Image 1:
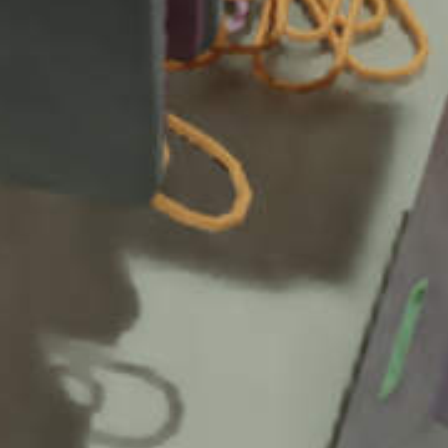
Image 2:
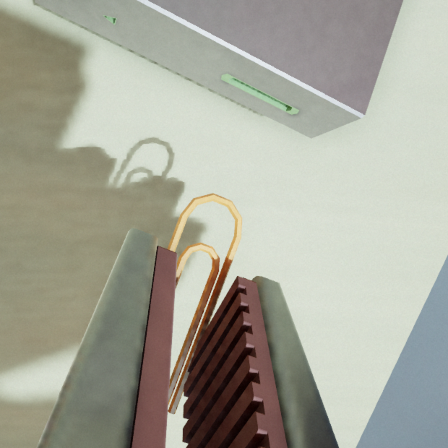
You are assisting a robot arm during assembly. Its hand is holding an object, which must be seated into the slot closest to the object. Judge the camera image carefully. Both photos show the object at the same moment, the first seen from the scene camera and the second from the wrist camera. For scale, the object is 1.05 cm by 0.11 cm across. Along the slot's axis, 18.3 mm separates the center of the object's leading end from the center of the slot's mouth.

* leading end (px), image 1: (247, 209)
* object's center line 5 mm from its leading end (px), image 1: (196, 180)
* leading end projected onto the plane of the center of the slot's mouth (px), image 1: (415, 324)
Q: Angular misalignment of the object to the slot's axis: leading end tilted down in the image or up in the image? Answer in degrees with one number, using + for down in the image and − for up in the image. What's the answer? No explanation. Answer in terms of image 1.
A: -3
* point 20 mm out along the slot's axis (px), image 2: (219, 209)
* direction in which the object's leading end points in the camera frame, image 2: [0.35, -0.94, 0.01]
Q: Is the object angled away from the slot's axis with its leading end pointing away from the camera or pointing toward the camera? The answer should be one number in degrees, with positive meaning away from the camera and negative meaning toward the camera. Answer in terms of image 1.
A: -3
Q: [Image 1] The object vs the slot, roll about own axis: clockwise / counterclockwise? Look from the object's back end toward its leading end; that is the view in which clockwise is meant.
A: counterclockwise
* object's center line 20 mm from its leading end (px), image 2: (177, 316)
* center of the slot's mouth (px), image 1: (403, 337)
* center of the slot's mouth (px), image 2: (260, 94)
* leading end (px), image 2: (222, 196)
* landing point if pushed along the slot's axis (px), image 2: (260, 90)
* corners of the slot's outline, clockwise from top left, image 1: (410, 295), (425, 284), (396, 379), (381, 391)
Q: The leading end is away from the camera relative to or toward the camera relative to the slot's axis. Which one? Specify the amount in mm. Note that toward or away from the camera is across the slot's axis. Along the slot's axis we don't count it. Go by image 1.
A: toward, 0.6 mm
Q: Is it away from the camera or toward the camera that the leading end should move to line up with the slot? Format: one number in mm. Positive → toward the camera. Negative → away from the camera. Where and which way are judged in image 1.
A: -0.6
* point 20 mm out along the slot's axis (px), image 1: (219, 213)
